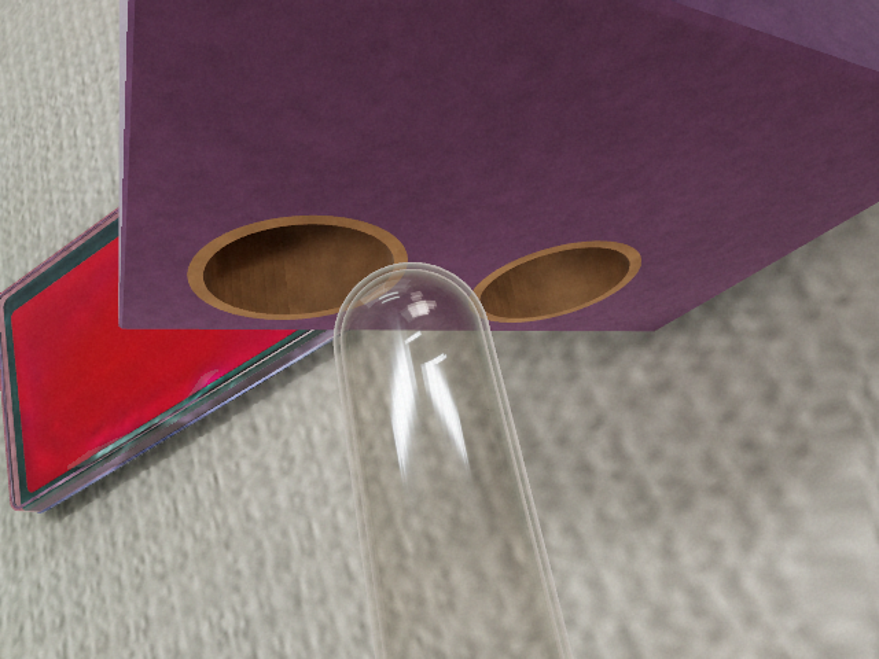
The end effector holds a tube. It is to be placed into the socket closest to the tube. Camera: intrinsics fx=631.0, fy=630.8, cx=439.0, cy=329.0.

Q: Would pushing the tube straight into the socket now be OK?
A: Not yet. Tilt the tube's rear end 4° away from the viewer, pivoting on its leading end. Move the tube 12.8 mm to the left. Then push it straight in.
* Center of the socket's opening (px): (302, 275)
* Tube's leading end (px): (399, 274)
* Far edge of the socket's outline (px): (313, 312)
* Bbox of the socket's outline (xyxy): [203, 224, 394, 314]
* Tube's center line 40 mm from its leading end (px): (460, 592)
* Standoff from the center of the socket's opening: 2.7 mm
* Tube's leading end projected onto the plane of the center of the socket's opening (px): (396, 256)
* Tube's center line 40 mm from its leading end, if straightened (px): (457, 593)
